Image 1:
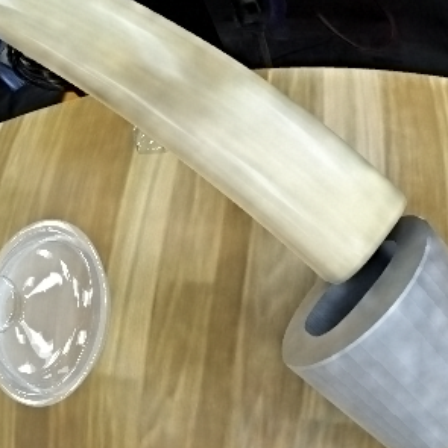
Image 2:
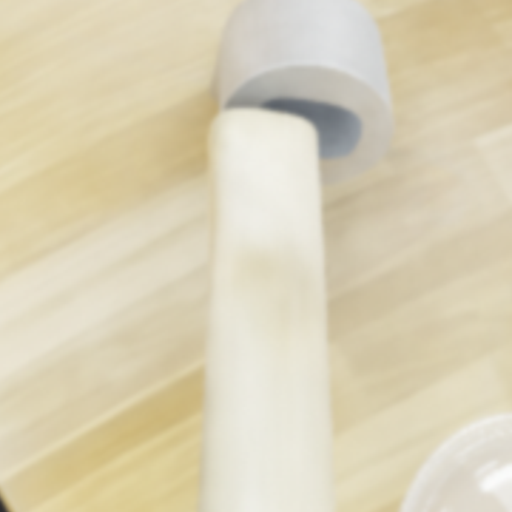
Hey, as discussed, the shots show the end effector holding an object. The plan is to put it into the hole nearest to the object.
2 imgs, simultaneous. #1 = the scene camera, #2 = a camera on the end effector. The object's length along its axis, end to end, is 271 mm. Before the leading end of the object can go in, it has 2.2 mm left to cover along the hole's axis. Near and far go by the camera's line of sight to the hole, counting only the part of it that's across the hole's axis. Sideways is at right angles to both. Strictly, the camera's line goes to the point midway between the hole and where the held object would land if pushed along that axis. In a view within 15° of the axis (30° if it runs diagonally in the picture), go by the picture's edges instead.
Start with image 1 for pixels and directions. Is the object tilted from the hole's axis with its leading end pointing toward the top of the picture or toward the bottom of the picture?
up
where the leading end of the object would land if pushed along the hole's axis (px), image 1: [375, 248]
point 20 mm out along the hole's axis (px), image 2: [309, 180]
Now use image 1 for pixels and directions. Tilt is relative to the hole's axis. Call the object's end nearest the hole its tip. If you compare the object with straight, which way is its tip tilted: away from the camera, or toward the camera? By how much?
Toward the camera, 2.8 degrees
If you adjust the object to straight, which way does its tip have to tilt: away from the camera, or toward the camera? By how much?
Away from the camera, 2.8 degrees
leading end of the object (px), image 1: [369, 242]
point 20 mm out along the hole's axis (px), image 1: [284, 224]
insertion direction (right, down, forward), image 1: [0.75, 0.64, 0.14]
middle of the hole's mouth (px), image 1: [349, 285]
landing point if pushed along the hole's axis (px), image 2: [262, 127]
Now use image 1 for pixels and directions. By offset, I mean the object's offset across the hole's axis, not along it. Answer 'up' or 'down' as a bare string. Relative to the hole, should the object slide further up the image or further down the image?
down
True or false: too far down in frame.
False
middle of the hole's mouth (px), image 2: [307, 129]
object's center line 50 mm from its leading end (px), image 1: [202, 105]
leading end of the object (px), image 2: [262, 133]
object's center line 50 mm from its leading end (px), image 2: [265, 283]
